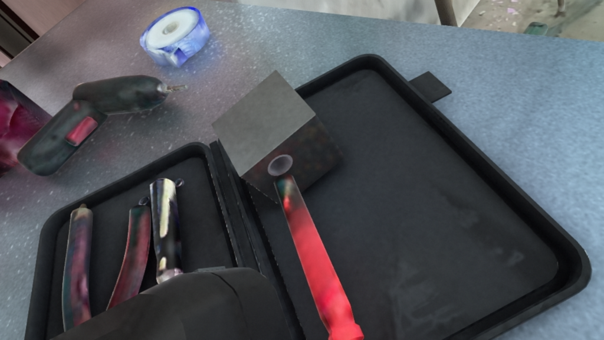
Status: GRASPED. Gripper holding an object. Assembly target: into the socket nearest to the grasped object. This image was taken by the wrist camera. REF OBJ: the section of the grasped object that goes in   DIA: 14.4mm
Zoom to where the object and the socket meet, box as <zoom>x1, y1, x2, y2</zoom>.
<zoom>230, 130, 340, 240</zoom>
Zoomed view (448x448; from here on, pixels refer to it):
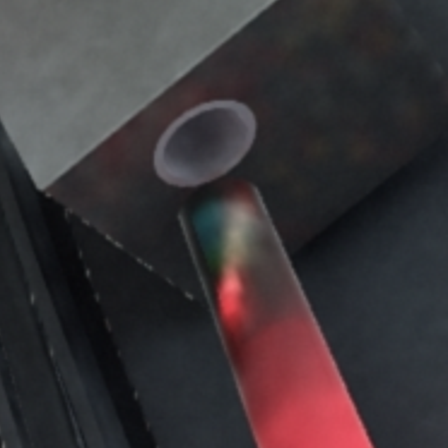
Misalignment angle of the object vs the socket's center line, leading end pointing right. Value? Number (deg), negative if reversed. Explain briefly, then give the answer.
Leading end at [219, 206]
30 mm back along its center line: [281, 361]
If it were straight, that would be at [311, 346]
The difference has a component of 33.7 px left
At about 6.98 px/mm, that's 33.7 / 6.98 = 4.8 mm
Its rear end leans asin(4.8 / 30) = 9° that way, so its leading end points right
Final answer: +9
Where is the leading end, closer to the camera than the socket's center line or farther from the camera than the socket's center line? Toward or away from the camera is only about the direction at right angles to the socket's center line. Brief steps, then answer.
Leading end at [219, 206], socket at [205, 144]
Gap along the axis ≈ 13.5 mm
Pushed straight in, it lands at [182, 151]
Its miss has a component of 6.7 px closer to the camera
Scale that way ≈ 3.87 px/mm
Offset = 6.7 / 3.87 = 1.7 mm
Final answer: Closer
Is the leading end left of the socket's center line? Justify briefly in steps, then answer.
Leading end at [219, 206], socket at [205, 144]
Gap along the axis ≈ 13.5 mm
Pushed straight in, it lands at [182, 151]
Its miss has a component of 23.1 px left
Scale that way ≈ 6.13 px/mm
Offset = 23.1 / 6.13 = 3.8 mm
Final answer: Yes
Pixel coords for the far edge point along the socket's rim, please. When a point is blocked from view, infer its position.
[221, 168]
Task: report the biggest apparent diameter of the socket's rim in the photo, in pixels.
94
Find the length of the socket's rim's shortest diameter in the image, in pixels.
60
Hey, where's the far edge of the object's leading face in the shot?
[233, 227]
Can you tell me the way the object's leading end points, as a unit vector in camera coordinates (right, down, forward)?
[-0.33, -0.73, 0.60]
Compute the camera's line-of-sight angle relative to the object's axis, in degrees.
53
